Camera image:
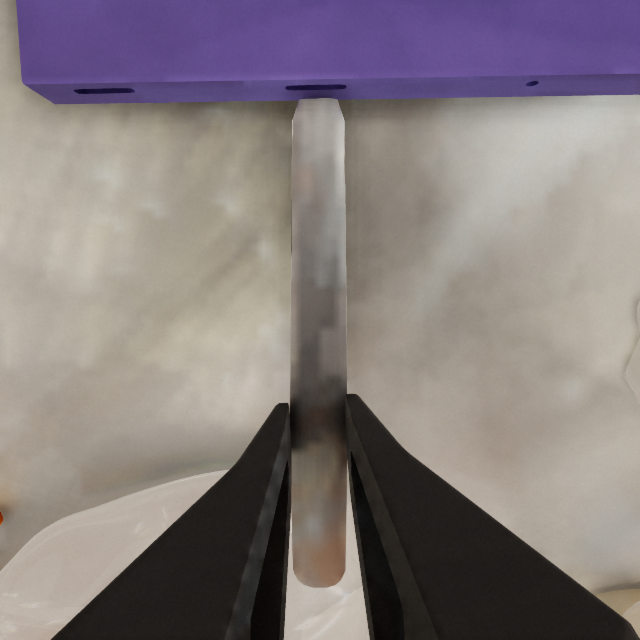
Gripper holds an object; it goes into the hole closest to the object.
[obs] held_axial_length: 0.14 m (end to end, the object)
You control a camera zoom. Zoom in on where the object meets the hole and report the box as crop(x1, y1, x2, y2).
crop(220, 50, 450, 280)
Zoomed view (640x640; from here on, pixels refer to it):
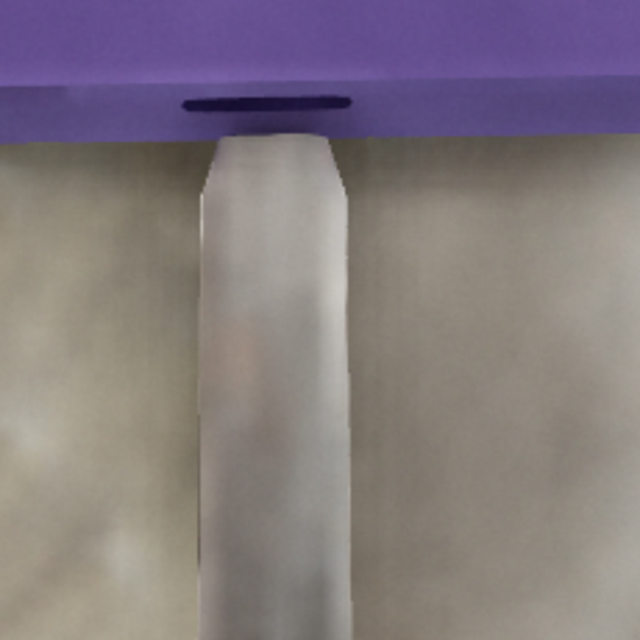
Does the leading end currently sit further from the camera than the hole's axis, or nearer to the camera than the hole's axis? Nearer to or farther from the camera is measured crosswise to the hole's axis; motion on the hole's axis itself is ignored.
further
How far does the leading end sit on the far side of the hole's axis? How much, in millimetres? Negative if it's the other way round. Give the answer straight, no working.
3.7
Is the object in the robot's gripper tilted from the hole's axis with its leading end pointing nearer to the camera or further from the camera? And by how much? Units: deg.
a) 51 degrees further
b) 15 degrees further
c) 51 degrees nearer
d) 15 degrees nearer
d
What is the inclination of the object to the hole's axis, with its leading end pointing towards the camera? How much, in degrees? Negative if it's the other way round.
15
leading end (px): x=273, y=134
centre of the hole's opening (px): x=266, y=104
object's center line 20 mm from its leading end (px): x=273, y=413
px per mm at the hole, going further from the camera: 6.4
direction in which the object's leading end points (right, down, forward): [0.00, -0.94, -0.35]
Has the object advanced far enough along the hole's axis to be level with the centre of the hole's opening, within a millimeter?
yes
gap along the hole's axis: 0.6 mm
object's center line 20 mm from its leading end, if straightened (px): x=275, y=409
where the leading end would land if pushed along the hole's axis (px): x=273, y=126
